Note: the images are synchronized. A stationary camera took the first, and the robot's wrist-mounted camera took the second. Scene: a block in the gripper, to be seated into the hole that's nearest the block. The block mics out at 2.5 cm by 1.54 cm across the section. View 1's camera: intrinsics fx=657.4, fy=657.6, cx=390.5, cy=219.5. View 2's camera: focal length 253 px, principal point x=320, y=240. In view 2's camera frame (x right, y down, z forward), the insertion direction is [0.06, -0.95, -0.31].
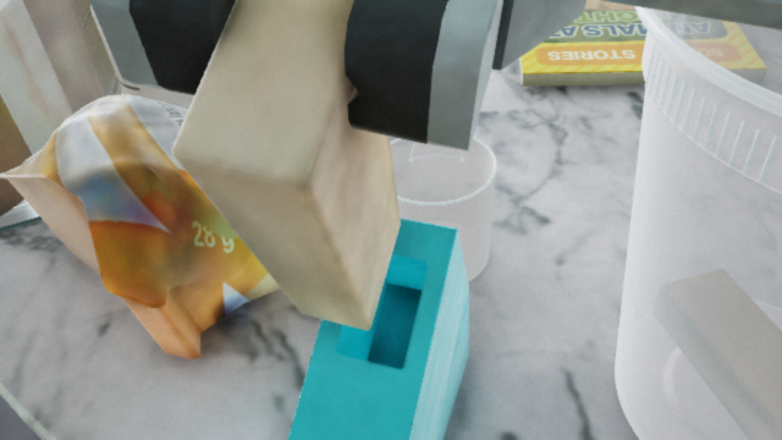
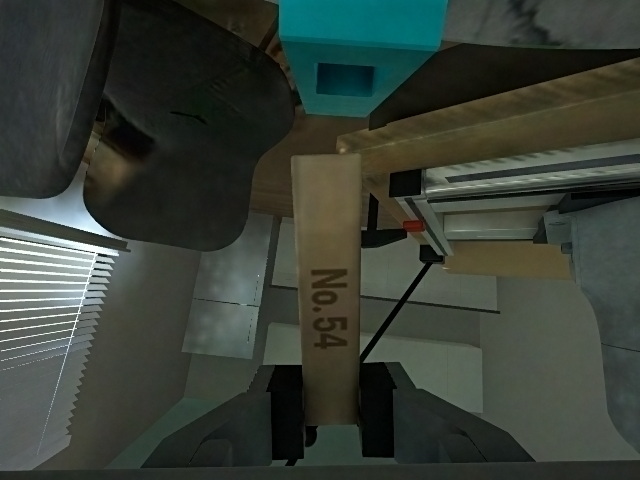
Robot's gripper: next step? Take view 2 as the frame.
Swing the block's back end 5° left and 3° away from the camera, pivoting on its leading end. Move the block 4.5 mm right and 4.1 mm away from the camera. Then guide it straight in.

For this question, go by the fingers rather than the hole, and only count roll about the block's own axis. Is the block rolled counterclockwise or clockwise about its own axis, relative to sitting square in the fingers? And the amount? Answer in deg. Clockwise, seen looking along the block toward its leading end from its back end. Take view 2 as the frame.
1° clockwise
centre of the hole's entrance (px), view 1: x=382, y=306
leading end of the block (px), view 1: x=351, y=267
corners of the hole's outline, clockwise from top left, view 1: x=363, y=248, x=429, y=261, x=403, y=370, x=334, y=353
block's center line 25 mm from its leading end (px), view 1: x=335, y=225
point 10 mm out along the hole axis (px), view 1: x=374, y=297
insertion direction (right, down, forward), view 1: [0.16, 0.33, 0.93]
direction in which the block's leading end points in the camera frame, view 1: [0.06, 0.36, 0.93]
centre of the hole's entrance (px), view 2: x=347, y=83
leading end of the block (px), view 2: x=324, y=157
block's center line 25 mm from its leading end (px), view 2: x=326, y=250
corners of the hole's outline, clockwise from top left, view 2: x=313, y=62, x=394, y=67, x=370, y=97, x=316, y=93
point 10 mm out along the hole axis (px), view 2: x=344, y=126
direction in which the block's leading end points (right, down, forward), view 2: [-0.03, -0.97, -0.25]
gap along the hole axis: 18.0 mm
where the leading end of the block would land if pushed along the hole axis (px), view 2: x=329, y=77
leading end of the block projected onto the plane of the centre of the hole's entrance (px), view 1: x=367, y=286
